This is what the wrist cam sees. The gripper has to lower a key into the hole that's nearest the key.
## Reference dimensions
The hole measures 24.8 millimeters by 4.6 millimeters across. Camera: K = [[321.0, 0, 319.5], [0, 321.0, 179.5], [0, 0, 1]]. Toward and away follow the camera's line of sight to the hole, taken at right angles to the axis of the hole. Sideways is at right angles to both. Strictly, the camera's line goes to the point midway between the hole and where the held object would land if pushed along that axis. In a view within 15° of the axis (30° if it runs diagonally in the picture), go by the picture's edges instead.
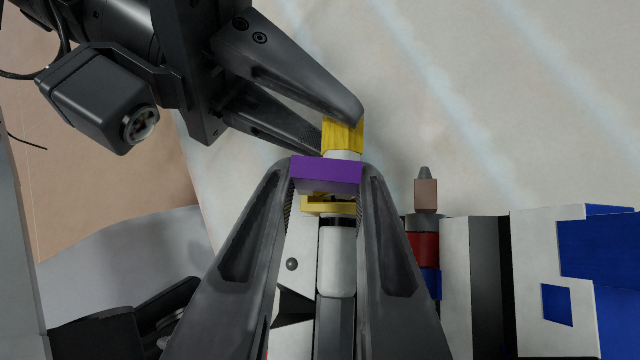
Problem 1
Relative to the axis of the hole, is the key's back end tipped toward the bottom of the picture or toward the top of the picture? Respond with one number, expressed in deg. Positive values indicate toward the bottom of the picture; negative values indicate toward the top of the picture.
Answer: -10

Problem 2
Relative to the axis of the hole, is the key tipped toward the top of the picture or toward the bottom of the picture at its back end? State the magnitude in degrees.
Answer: Up, 10 degrees

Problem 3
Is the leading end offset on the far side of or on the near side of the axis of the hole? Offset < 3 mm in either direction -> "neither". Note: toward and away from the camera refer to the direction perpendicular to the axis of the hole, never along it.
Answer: neither

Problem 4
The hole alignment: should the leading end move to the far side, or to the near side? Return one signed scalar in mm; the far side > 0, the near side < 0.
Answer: -1.9

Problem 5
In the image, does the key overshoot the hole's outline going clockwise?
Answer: Yes.

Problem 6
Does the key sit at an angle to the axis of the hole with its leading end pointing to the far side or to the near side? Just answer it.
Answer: Far side

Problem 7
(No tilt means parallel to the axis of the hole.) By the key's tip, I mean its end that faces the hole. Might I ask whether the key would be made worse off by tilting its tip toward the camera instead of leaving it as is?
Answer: No
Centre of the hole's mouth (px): (332, 196)
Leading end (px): (324, 194)
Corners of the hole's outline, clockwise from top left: (308, 190), (358, 190), (357, 204), (307, 203)
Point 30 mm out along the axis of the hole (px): (311, 185)
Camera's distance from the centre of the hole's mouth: 15.2 cm
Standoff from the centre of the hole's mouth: 6.0 mm
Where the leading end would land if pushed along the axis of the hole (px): (328, 196)
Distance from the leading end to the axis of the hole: 2.0 mm
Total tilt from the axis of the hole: 18 degrees
